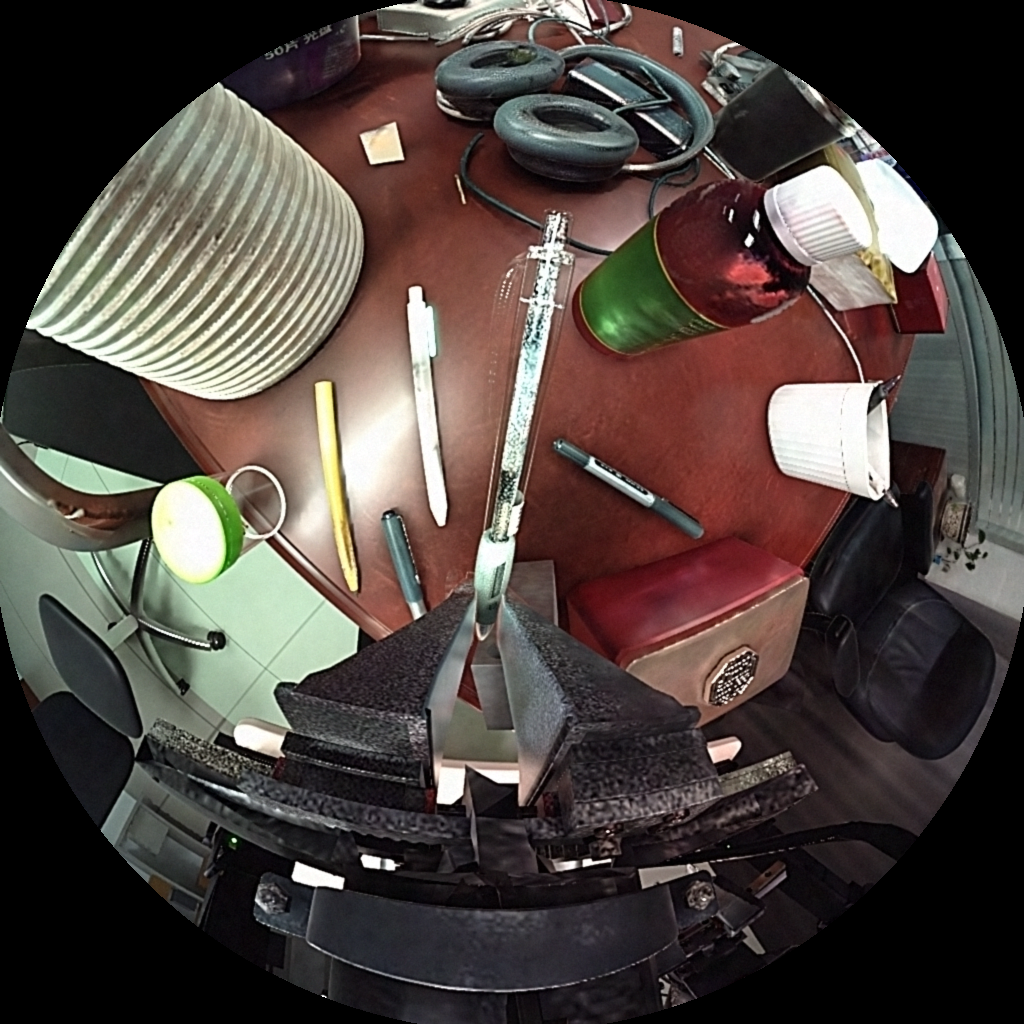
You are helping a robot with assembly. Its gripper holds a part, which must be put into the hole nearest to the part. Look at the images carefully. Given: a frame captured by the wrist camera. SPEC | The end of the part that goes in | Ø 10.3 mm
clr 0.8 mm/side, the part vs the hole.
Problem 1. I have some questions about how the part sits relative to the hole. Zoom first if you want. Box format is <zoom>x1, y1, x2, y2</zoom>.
<zoom>450, 560, 590, 700</zoom>
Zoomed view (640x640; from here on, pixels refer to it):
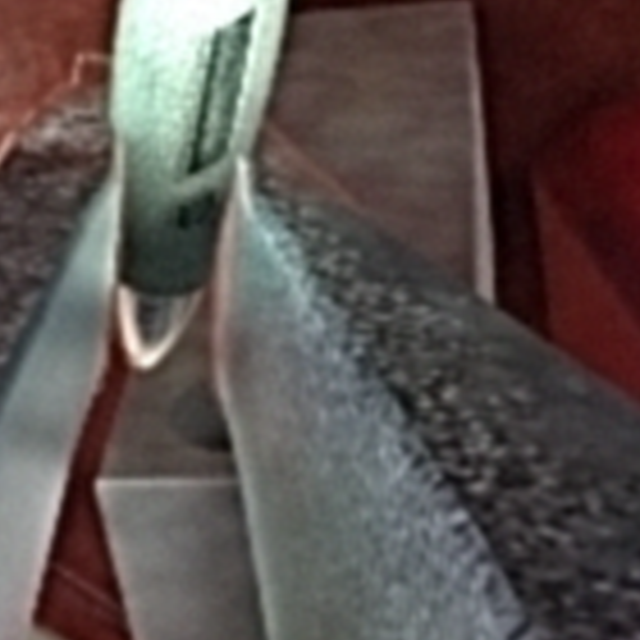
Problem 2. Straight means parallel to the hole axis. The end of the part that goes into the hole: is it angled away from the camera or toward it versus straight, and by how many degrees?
Away from the camera, 25°
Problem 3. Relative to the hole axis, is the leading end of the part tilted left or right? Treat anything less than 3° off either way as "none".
left
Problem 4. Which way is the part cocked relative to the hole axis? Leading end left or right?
left
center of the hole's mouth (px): (233, 410)
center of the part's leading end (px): (141, 358)
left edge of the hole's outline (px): (167, 422)
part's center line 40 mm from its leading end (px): (193, 62)
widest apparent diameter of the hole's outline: 133 px
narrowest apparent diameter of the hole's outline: 78 px
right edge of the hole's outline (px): (298, 397)
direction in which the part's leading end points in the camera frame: [-0.16, 0.78, 0.60]
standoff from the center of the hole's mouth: 6.9 mm
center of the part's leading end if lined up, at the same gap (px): (222, 349)
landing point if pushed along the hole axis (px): (154, 419)
